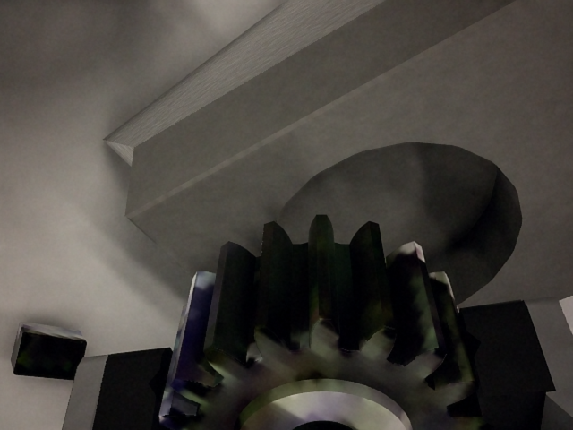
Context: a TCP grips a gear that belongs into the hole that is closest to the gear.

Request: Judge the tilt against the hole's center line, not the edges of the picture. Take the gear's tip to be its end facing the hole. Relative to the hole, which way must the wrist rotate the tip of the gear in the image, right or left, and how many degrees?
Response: Left, 4 degrees

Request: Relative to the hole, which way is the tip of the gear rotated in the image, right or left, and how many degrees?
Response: Right, 4 degrees

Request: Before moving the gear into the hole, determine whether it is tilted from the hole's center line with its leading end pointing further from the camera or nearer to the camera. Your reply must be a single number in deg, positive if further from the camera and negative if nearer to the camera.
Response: 9

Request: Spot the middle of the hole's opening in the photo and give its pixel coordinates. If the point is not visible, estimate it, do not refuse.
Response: (394, 246)

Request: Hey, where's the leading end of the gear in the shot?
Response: (319, 327)

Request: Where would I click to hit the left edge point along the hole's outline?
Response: (271, 273)

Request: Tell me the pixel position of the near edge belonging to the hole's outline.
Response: (378, 146)

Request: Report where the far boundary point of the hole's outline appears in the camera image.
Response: (407, 323)

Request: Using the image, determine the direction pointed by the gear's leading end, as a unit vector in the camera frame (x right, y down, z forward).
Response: [0.02, -0.56, 0.83]

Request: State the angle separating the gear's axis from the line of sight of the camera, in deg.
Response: 44

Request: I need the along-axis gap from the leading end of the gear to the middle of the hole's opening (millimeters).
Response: 19.0

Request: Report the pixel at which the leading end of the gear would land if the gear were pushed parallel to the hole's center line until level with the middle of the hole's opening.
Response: (307, 253)
